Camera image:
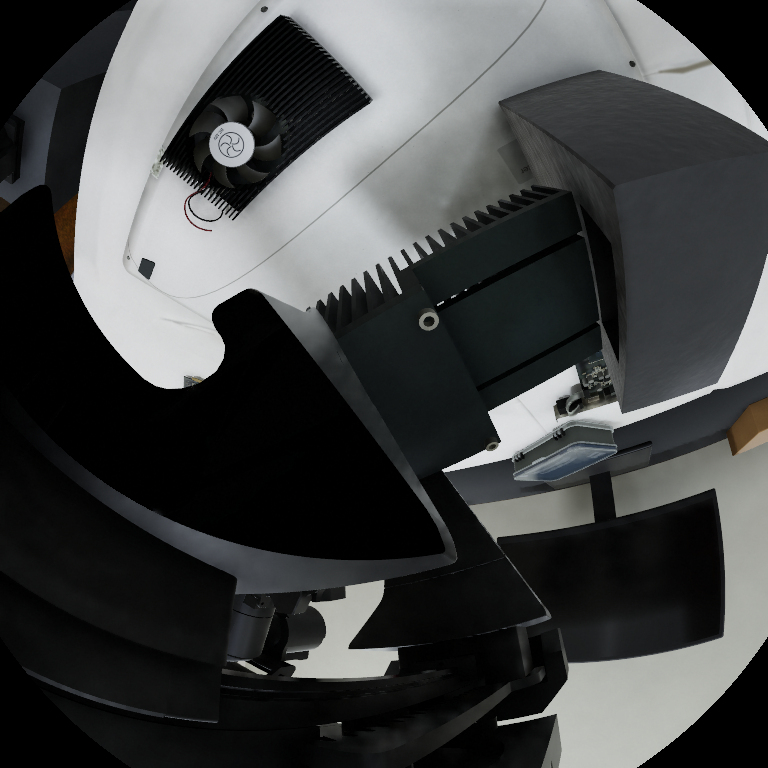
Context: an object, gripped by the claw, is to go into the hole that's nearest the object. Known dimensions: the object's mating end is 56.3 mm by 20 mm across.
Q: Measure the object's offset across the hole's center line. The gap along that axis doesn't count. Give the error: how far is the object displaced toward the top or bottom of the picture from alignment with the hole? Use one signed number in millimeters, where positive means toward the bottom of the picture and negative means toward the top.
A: -10.4 mm
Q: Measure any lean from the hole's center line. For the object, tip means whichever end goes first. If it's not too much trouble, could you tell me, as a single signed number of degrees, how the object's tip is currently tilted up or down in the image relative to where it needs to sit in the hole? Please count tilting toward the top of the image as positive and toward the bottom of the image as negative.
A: +8°
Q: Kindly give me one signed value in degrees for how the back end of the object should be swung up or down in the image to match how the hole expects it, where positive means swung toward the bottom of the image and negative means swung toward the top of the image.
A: -8°
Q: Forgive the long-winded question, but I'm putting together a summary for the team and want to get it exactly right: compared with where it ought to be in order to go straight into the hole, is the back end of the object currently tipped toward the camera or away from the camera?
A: Toward
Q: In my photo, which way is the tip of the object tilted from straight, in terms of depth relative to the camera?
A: Away from the camera
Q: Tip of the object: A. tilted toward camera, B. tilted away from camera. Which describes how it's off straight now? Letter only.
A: B
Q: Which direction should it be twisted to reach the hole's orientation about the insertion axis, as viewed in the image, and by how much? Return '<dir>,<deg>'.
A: clockwise,13
